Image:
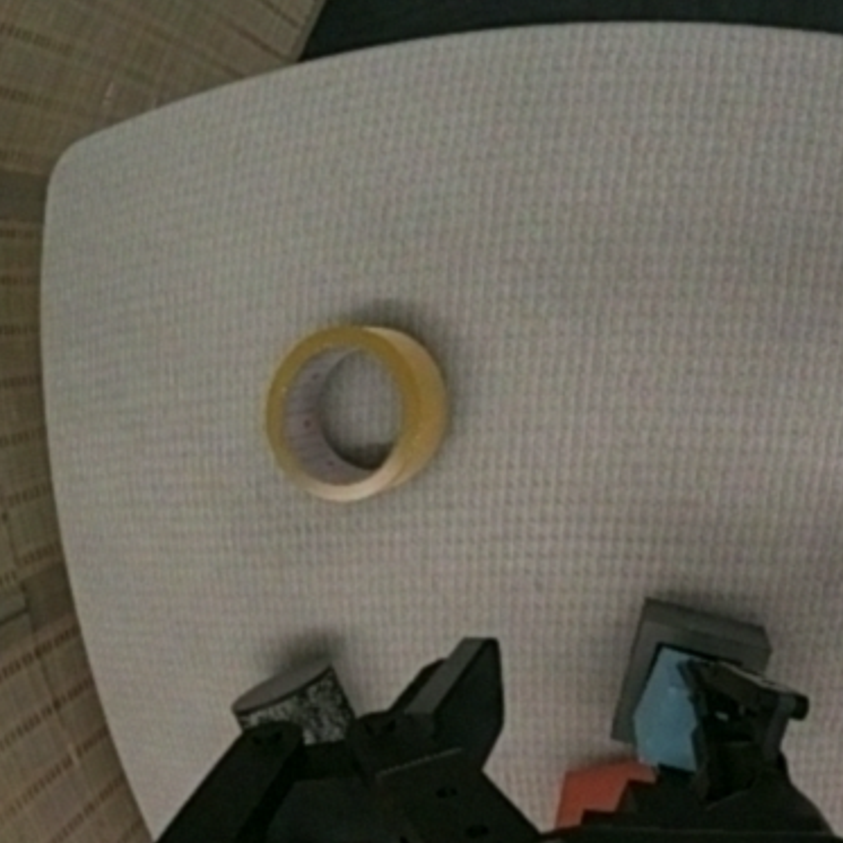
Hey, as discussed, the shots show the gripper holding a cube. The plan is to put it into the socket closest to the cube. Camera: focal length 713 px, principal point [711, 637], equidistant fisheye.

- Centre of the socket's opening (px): [688, 690]
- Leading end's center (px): [686, 694]
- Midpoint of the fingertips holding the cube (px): [678, 708]
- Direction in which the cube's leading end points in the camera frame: [-0.14, -0.41, 0.90]
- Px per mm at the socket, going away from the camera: 1.5
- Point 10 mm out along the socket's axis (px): [688, 697]
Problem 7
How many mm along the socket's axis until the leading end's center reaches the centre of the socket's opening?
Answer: Can't tell exactly at this size: about 0 to 28 mm. A closer look would help.
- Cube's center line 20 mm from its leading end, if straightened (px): [687, 709]
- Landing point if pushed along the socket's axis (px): [686, 690]
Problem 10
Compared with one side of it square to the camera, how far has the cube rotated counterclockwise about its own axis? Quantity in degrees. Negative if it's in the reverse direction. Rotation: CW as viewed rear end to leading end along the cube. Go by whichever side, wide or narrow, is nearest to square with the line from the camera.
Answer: -33
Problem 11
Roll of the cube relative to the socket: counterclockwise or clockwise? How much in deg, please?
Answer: 6 degrees clockwise
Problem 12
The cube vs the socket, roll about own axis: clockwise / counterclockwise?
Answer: Clockwise
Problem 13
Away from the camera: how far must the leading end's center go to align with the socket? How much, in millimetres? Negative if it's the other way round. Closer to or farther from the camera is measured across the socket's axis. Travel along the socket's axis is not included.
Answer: 0.2
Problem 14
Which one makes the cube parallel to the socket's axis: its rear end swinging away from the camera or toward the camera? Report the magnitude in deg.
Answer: 3 degrees toward
